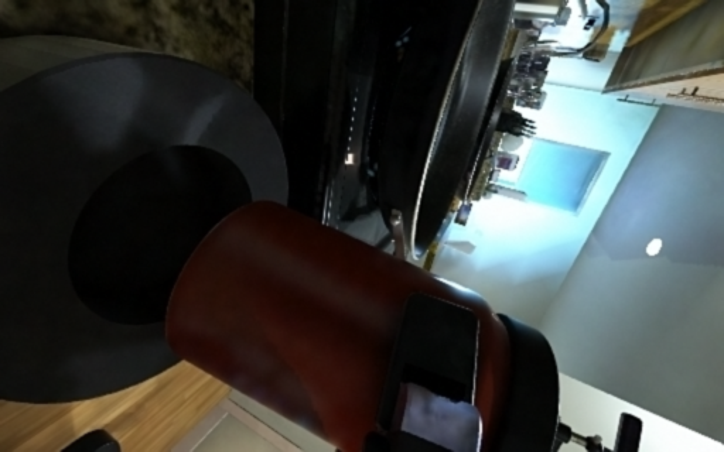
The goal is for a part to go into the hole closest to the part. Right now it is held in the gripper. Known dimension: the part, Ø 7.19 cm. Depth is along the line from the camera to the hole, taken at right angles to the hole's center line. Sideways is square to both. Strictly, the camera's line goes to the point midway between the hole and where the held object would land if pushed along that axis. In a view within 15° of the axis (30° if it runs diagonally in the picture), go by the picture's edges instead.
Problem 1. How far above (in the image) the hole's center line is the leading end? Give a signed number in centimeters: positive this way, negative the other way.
-0.43
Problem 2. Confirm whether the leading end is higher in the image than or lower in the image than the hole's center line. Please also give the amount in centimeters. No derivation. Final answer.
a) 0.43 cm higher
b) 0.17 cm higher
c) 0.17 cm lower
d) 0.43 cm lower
d
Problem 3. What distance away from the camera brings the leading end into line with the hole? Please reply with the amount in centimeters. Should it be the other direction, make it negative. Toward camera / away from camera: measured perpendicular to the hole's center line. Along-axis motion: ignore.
-1.94
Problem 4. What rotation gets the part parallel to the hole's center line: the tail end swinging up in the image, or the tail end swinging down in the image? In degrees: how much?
up, 0.4°
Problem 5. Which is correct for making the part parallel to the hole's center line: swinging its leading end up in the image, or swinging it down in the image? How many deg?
down, 0.4°
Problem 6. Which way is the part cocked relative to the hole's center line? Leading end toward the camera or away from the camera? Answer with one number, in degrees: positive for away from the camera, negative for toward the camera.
-11.4
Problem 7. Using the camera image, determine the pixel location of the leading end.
(232, 272)
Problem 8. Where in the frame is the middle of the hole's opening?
(185, 237)
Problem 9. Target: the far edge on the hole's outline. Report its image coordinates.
(236, 264)
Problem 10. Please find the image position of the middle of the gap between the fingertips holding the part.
(415, 322)
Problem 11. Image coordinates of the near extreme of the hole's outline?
(95, 190)
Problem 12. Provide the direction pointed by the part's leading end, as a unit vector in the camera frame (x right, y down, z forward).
[-0.90, -0.40, 0.15]
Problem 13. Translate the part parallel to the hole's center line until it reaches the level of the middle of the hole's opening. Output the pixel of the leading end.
(210, 261)
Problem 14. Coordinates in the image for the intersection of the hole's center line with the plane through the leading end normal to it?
(209, 248)
